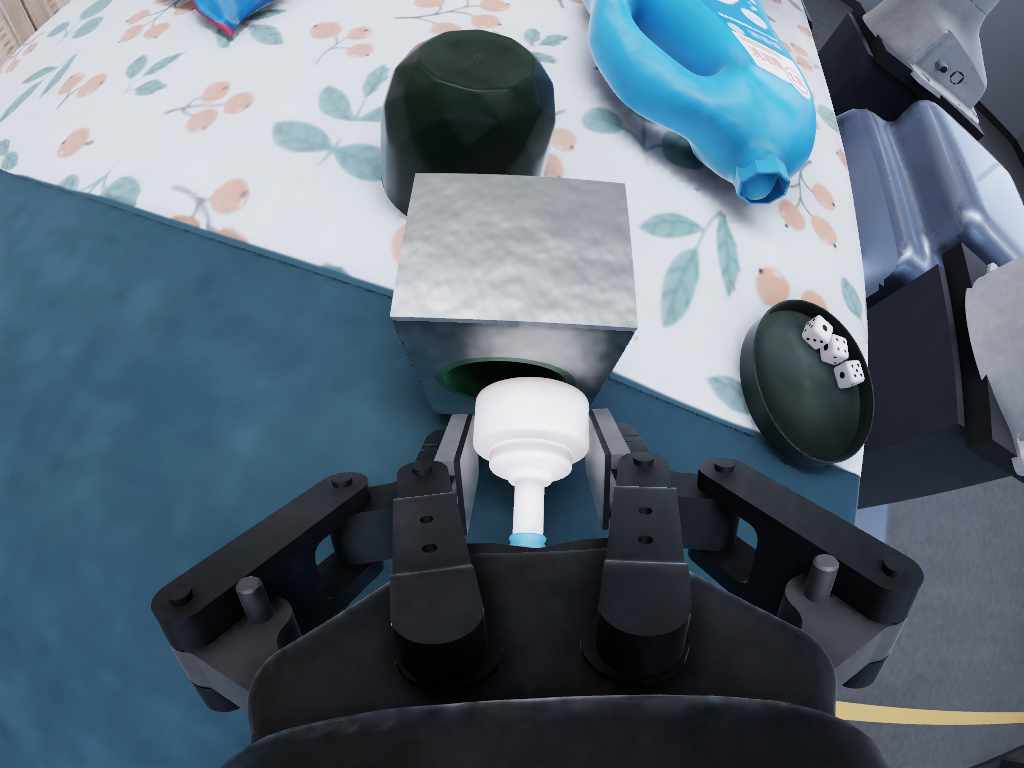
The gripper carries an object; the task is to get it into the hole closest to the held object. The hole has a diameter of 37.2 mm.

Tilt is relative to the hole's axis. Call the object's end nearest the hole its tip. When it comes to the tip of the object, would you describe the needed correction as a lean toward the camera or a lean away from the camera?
Toward
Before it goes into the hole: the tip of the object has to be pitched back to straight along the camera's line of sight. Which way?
Toward the lens
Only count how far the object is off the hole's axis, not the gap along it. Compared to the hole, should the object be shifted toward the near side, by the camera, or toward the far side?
Toward the near side, 6.0 mm.
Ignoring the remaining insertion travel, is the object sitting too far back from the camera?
Yes.
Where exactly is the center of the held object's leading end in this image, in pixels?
[532, 404]
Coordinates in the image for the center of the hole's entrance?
[505, 383]
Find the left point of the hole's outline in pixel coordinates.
[444, 381]
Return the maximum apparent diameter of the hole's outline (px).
122
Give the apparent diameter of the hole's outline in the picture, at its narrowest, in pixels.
40
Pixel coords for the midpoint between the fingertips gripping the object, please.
[531, 447]
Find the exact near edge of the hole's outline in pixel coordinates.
[504, 360]
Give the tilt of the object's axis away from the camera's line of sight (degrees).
63
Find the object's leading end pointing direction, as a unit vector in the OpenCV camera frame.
[0.04, -0.87, 0.50]
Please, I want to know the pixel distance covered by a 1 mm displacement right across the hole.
3.3
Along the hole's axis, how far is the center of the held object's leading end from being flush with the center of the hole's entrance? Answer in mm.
4.7 mm
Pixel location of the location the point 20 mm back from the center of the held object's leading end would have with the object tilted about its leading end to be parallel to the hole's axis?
[530, 468]
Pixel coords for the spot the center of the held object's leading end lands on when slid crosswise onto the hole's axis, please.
[504, 398]
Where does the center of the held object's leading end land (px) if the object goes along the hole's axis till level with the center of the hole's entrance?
[532, 390]
